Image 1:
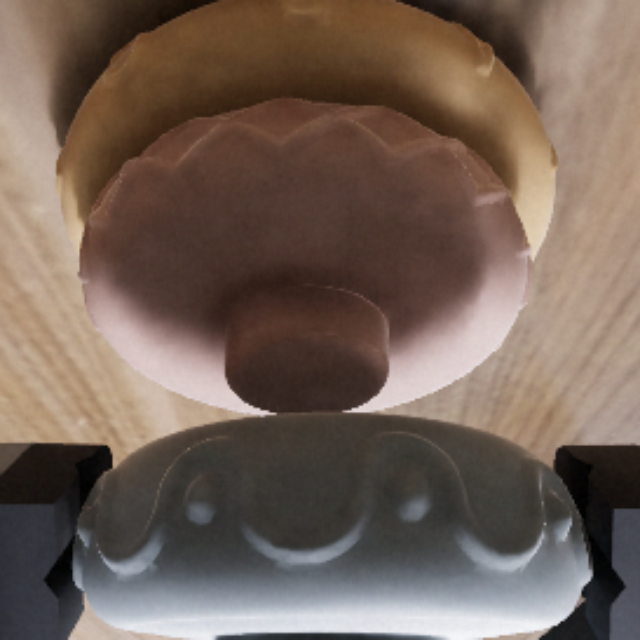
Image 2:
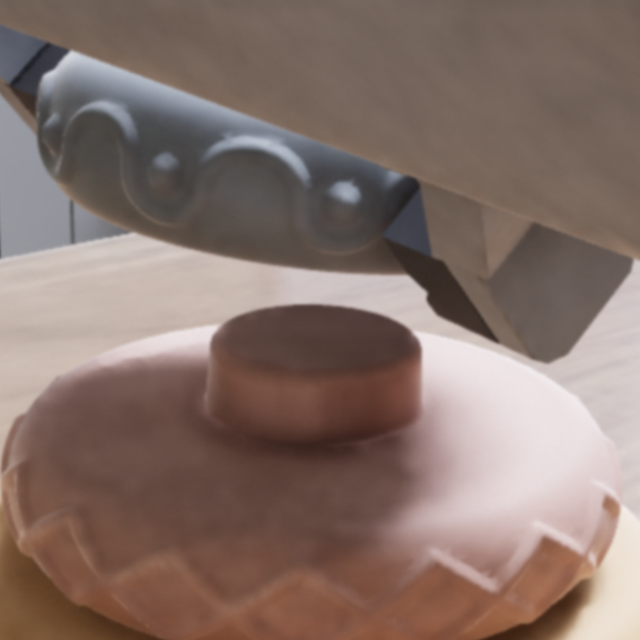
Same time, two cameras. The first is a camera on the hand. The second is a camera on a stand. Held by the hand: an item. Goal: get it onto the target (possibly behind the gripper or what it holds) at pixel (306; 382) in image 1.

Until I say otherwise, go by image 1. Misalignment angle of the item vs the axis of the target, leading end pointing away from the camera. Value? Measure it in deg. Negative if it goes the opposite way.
-7
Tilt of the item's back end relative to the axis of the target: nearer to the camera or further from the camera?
further
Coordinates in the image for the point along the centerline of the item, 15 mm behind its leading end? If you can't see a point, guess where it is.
[331, 607]
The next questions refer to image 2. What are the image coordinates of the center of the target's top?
[316, 335]
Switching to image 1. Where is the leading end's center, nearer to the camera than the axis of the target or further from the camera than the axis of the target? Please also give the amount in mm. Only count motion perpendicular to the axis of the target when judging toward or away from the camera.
nearer, 2.0 mm
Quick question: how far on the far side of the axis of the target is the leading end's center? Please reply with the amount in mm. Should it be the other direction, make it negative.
-2.0
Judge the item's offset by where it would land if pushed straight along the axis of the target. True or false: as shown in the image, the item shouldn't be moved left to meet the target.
False
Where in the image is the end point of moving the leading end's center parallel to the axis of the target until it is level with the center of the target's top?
[327, 376]
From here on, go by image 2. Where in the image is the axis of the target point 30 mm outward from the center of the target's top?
[323, 88]
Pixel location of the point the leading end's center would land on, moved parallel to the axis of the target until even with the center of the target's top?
[287, 331]
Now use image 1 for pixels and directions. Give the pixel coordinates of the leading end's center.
[329, 473]
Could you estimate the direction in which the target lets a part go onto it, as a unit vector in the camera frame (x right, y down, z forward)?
[-0.01, -0.70, 0.72]
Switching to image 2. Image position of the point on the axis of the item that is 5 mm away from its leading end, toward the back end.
[295, 175]
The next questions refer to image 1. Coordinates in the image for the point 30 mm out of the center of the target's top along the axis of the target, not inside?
[307, 615]
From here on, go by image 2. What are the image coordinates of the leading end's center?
[290, 216]
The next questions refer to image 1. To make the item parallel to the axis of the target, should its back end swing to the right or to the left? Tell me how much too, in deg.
right, 1°
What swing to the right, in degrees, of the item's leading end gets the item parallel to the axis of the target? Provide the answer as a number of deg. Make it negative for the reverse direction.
-1
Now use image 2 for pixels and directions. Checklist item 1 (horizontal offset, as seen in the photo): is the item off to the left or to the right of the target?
Left
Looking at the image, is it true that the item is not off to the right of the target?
Yes
